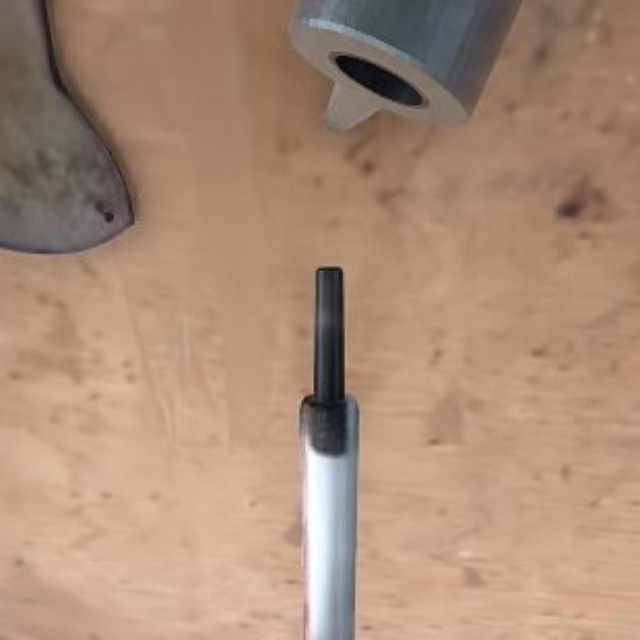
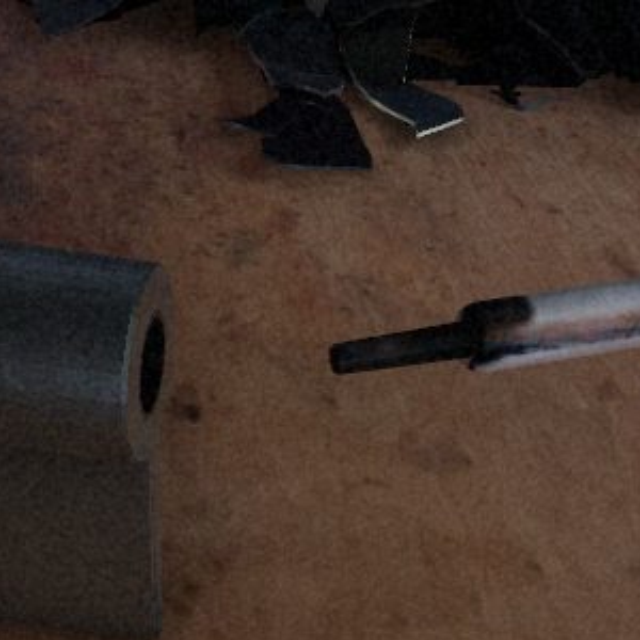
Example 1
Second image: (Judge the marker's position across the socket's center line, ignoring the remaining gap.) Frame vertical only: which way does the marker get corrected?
Toward the bottom
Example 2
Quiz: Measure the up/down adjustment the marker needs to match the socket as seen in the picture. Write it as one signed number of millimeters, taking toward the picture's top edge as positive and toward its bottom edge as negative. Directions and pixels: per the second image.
-4 mm
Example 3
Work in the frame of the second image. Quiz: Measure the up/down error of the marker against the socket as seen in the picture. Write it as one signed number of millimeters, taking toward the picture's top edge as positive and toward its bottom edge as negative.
+4 mm
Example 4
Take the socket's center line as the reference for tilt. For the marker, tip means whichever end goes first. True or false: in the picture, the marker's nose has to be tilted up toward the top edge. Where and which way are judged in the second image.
True
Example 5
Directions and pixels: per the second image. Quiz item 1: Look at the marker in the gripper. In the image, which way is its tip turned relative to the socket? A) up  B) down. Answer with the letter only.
B
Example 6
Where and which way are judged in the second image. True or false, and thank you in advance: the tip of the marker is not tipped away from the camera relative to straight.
True
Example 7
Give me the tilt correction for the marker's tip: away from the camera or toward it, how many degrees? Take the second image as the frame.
Away from the camera, 16°
